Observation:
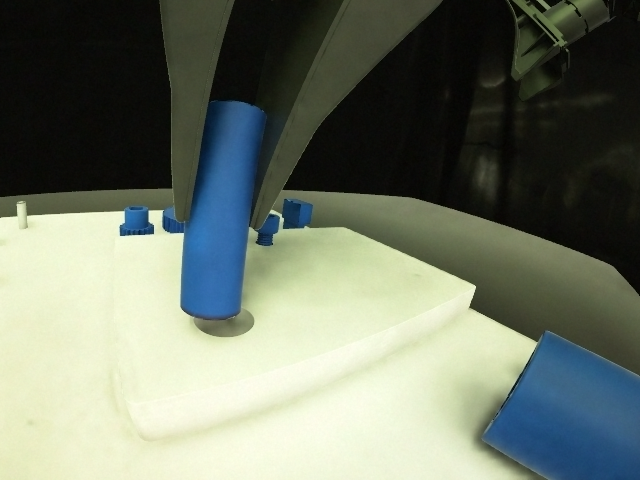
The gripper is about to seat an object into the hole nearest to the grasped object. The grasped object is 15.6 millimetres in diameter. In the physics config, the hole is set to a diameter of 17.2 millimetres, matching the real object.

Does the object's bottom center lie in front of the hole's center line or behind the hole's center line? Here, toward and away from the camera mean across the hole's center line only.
in front
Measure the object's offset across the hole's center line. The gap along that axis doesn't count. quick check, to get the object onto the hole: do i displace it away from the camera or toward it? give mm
away from the camera, 6.0 mm
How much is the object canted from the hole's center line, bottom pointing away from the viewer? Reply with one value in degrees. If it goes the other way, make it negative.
-10
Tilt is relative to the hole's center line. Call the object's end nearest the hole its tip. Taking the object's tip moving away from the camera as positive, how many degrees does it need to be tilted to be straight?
10°
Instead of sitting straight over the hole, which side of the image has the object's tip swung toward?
Left
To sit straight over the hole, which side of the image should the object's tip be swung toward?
Right
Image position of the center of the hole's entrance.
[224, 318]
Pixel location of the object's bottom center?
[210, 308]
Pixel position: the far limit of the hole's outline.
[223, 302]
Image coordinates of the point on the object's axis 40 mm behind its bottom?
[228, 146]
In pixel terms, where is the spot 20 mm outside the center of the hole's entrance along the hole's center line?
[226, 252]
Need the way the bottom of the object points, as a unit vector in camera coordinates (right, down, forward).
[-0.15, 0.98, 0.11]
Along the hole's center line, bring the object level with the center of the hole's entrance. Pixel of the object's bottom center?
[210, 330]
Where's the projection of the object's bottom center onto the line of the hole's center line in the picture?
[224, 297]
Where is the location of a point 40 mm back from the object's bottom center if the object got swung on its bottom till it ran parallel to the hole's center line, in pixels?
[220, 143]
